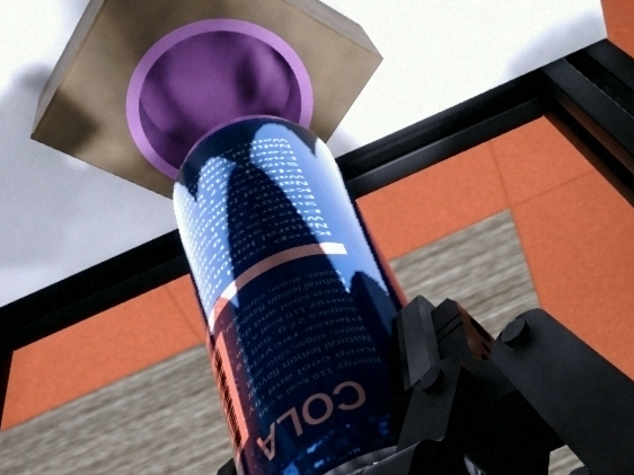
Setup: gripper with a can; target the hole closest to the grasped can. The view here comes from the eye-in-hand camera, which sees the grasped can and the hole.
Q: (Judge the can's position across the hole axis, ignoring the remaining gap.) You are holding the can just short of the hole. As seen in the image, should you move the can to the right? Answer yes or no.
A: No
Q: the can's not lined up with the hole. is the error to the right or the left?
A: to the right
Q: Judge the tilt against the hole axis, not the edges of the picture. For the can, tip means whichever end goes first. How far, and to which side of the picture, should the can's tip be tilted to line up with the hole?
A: 3.7° to the right
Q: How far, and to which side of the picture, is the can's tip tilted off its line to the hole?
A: 3.7° to the left
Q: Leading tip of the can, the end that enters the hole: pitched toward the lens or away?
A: Toward the lens
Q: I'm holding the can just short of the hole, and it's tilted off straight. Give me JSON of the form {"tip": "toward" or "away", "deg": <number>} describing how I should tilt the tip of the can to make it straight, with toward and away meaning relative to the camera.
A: {"tip": "away", "deg": 5.7}
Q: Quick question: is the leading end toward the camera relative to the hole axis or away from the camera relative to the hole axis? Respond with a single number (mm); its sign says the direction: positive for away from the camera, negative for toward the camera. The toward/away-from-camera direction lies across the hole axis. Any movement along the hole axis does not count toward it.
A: +14
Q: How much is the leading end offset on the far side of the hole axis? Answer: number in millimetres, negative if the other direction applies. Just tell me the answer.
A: +14
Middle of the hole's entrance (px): [221, 108]
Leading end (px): [251, 176]
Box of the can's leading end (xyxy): [178, 113, 320, 234]
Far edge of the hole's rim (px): [238, 177]
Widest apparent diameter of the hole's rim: 163 px
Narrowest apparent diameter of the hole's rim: 147 px
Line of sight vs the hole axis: 24.9°
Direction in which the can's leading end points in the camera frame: [-0.29, -0.57, 0.77]
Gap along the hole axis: 24 mm
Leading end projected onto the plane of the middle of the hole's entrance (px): [242, 142]
